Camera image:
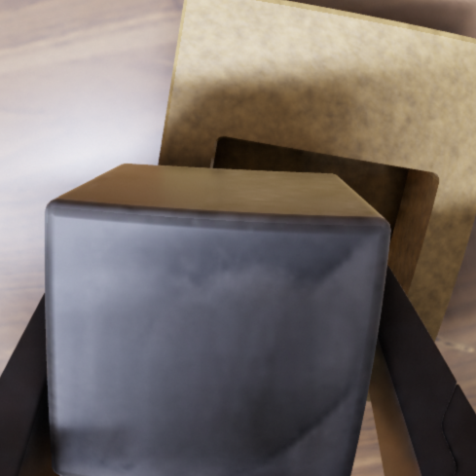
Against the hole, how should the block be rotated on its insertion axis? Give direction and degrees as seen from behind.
Clockwise 7.6°
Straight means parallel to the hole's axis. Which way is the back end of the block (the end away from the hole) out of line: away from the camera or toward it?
Toward it
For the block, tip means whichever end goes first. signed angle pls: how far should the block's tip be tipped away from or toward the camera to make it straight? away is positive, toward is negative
-6.1°
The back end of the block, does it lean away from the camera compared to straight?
No
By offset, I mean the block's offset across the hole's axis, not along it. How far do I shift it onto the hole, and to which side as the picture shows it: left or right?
21.4 mm to the right
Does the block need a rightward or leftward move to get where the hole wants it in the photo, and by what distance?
Rightward, 21.4 mm
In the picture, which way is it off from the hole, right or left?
left
